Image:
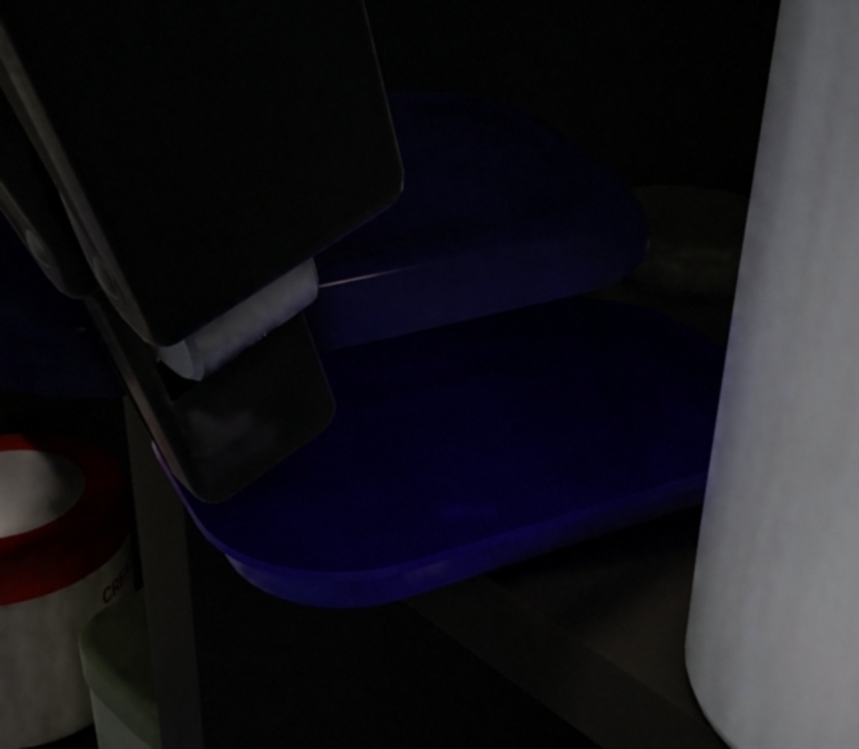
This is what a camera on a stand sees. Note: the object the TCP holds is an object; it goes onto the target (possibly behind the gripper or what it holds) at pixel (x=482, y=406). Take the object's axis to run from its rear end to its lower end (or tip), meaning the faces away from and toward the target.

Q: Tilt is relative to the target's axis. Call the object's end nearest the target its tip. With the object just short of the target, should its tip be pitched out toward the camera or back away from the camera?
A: Out toward the camera

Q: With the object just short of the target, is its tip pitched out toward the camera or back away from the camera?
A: Back away from the camera

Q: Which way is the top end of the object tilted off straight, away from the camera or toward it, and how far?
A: Toward the camera, 6 degrees

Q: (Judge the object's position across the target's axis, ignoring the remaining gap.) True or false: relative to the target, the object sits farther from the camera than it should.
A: False

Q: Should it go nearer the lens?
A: No

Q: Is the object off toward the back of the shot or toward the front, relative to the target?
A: Toward the front

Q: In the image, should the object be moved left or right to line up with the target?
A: Right

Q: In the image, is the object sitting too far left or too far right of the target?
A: Left
